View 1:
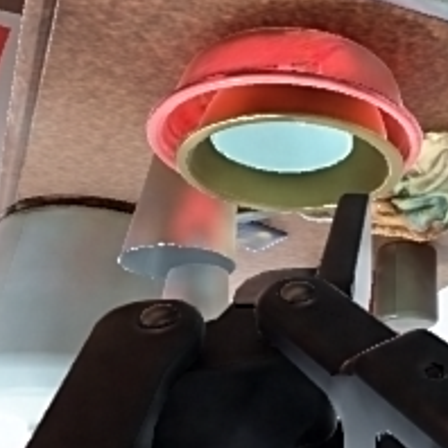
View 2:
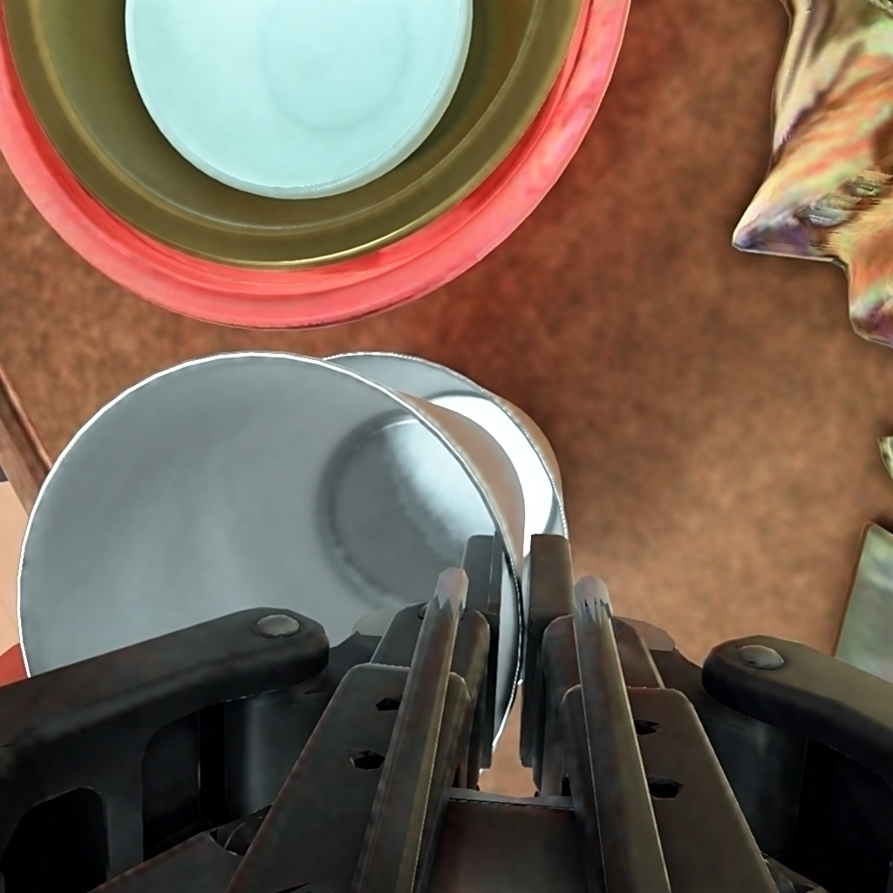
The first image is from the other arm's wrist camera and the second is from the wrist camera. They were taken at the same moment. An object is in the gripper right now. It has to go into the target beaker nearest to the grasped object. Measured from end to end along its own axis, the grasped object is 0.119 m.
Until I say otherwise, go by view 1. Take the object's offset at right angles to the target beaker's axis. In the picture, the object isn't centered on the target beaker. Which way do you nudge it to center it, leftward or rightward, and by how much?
Leftward, 20.4 mm

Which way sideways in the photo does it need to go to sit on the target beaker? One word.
left

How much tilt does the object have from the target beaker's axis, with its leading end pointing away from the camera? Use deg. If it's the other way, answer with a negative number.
0

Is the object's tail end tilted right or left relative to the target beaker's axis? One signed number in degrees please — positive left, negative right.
-2
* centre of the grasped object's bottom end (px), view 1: [198, 271]
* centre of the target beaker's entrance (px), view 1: [178, 264]
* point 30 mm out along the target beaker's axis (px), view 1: [173, 294]
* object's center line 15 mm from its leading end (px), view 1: [197, 286]
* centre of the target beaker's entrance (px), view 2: [370, 550]
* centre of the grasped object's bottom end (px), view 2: [420, 510]
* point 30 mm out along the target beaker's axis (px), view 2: [335, 573]
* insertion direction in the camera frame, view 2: [0.21, -0.09, 0.97]
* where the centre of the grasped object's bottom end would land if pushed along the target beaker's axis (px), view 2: [424, 507]
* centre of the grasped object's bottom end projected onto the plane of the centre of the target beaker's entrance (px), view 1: [199, 265]

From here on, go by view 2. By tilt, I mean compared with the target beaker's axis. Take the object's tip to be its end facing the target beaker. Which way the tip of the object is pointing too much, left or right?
It points too much to the left.

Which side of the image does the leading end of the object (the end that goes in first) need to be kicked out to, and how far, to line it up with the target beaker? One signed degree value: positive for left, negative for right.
-2°
